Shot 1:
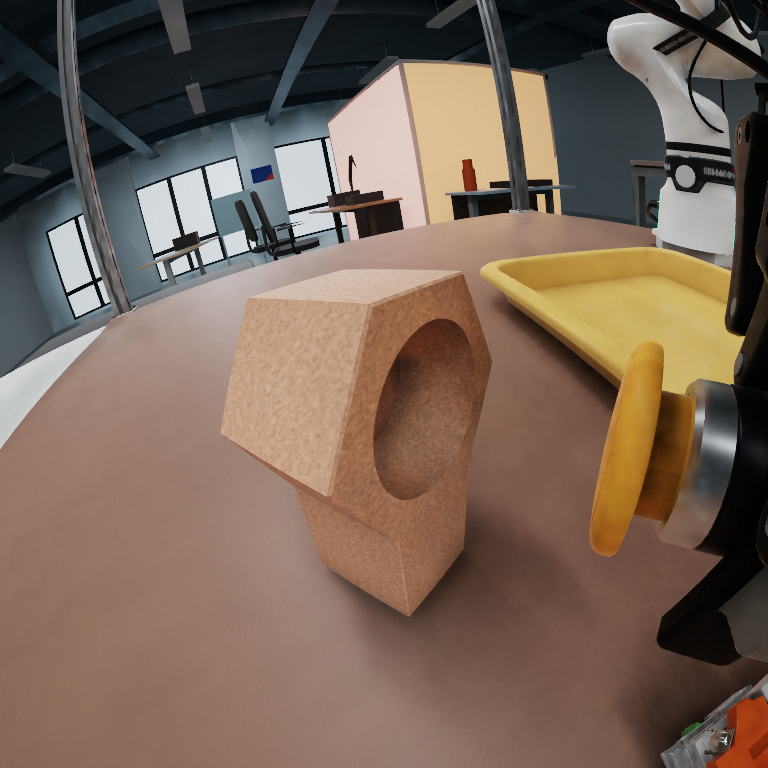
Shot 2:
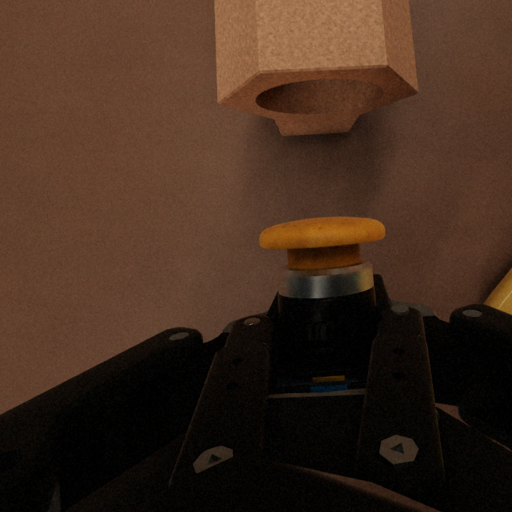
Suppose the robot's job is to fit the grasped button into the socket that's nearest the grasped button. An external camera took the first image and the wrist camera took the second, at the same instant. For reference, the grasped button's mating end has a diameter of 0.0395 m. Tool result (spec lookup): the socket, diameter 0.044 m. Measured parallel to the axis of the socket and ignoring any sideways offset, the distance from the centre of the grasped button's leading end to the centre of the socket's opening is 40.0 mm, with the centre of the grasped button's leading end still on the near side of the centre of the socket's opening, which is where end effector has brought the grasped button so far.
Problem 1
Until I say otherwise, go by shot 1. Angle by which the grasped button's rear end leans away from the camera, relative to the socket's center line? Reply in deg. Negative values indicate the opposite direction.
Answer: -0.7
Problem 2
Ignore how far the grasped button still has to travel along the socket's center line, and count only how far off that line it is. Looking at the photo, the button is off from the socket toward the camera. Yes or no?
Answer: Yes
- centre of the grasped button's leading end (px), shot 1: [605, 443]
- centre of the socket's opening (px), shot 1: [433, 412]
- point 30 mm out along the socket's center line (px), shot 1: [557, 444]
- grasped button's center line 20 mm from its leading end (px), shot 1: [704, 465]
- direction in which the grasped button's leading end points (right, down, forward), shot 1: [-0.77, -0.17, 0.61]
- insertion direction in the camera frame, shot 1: [-0.78, -0.19, 0.60]
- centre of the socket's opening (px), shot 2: [320, 99]
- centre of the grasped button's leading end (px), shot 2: [321, 217]
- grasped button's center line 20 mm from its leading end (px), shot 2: [325, 282]
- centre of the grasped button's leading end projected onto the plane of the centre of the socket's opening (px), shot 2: [313, 95]
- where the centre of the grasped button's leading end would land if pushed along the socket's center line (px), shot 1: [427, 398]
